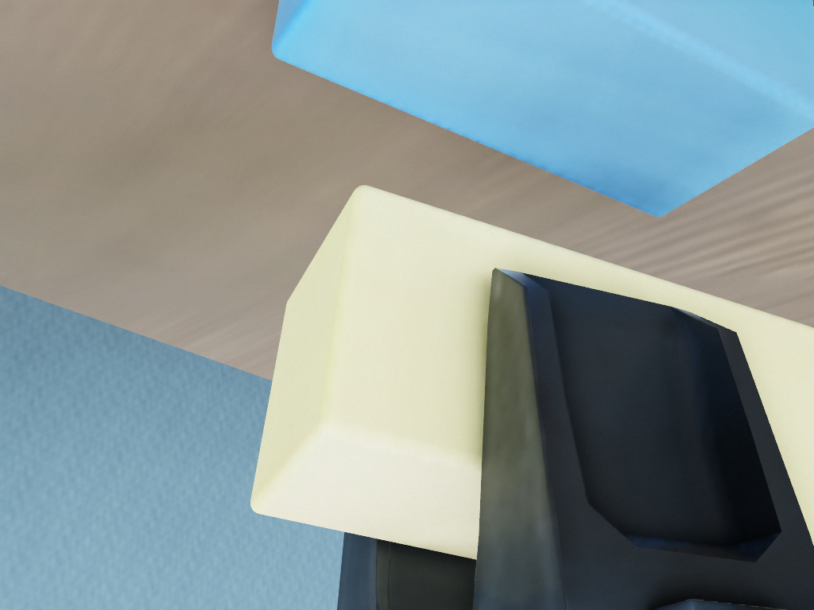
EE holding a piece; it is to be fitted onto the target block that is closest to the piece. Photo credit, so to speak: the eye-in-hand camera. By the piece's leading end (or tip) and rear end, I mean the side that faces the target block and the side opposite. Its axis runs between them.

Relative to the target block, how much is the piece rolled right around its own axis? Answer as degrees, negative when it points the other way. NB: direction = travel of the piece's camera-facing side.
-9
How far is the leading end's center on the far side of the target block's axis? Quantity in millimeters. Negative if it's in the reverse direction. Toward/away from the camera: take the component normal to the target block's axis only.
21
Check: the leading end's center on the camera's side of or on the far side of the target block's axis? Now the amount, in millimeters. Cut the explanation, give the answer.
far side, 21 mm
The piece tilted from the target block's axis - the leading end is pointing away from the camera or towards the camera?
away
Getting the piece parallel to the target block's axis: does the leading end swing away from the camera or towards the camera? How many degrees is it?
towards, 5 degrees
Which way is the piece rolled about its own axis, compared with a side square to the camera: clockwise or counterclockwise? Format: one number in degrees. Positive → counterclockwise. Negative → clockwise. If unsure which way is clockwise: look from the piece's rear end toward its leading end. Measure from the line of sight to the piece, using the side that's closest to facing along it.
-28
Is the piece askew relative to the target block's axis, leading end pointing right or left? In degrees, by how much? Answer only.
0 degrees
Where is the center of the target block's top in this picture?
(553, 90)
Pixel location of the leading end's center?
(546, 312)
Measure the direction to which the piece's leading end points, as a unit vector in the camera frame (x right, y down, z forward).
[0.09, -0.86, 0.51]
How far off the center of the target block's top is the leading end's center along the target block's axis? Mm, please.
19 mm
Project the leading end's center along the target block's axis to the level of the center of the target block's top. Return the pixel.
(548, 186)
